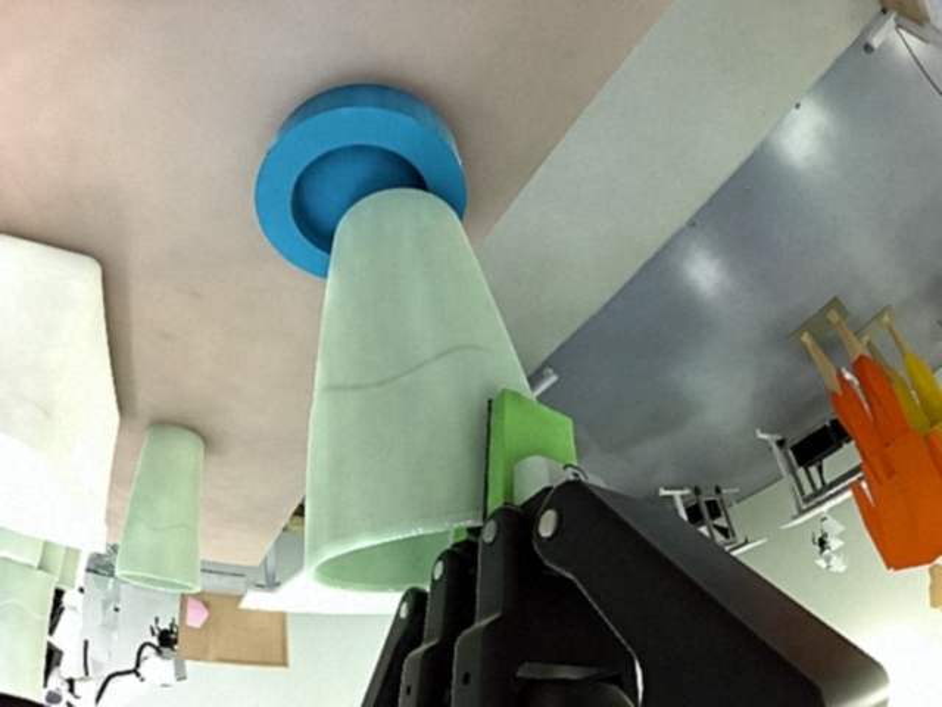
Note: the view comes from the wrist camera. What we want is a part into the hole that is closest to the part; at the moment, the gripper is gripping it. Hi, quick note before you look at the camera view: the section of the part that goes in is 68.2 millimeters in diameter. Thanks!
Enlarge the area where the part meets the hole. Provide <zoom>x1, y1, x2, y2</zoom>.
<zoom>90, 80, 660, 650</zoom>
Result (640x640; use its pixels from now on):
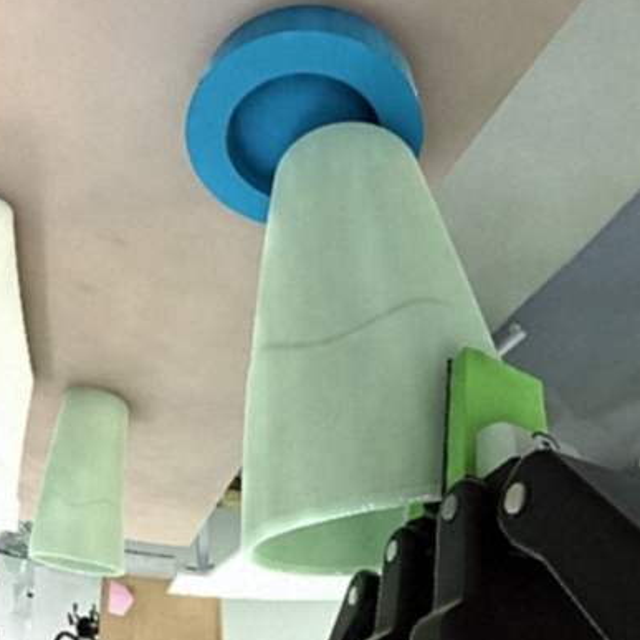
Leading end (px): [346, 182]
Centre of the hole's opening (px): [303, 143]
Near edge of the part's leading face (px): [349, 120]
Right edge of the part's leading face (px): [416, 180]
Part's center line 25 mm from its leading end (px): [351, 217]
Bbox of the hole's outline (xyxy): [225, 73, 382, 202]
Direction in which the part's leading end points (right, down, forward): [-0.19, -0.77, 0.61]
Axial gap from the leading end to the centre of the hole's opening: 3.1 mm
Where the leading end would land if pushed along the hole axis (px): [346, 177]

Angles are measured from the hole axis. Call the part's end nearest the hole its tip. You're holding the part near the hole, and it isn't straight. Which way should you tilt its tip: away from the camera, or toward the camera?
toward

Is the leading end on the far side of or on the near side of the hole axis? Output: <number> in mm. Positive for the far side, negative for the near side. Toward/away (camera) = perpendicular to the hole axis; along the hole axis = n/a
19.9

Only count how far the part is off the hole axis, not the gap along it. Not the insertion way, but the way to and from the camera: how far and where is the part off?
19.9 mm too far from the camera

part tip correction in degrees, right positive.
2

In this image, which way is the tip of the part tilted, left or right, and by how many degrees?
Left, 2 degrees
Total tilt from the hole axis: 3°
